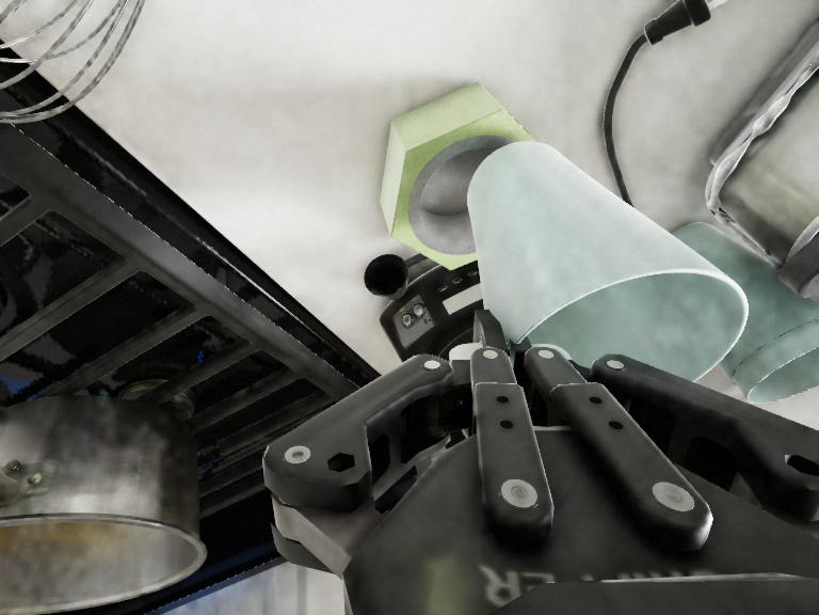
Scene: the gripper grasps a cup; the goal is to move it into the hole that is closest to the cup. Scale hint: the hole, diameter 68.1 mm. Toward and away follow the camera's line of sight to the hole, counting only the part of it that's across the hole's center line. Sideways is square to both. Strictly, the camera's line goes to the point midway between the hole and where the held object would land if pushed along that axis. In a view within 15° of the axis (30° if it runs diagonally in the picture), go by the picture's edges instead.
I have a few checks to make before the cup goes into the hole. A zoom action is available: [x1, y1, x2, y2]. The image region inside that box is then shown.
[330, 0, 770, 440]
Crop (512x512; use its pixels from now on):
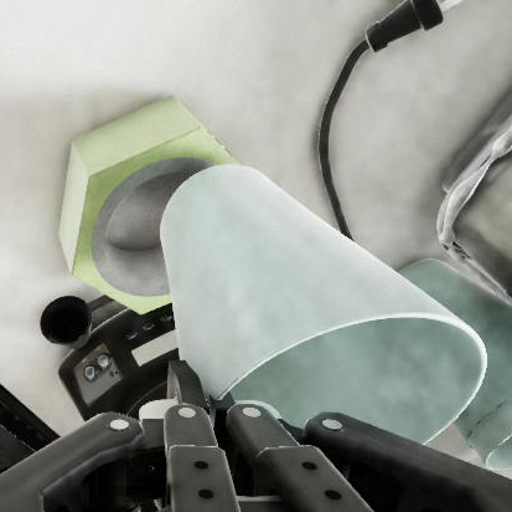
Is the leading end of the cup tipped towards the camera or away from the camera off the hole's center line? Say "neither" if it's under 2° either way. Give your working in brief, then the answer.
If it were straight, the cup would be seen about 39° from end-on
It's seen about 35° from end-on
Its back end leans 39 - 35 = 4° towards the camera, so its leading end points away from the camera
Final answer: away
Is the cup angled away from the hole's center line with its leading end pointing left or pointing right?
right
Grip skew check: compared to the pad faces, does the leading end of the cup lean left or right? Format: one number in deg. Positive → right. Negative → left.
-7
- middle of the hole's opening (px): (167, 234)
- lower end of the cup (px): (215, 218)
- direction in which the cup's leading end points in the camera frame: [-0.11, -0.70, 0.70]
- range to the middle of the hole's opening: 26.7 cm
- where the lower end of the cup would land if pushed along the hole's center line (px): (207, 207)
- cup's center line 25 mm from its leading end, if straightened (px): (236, 246)
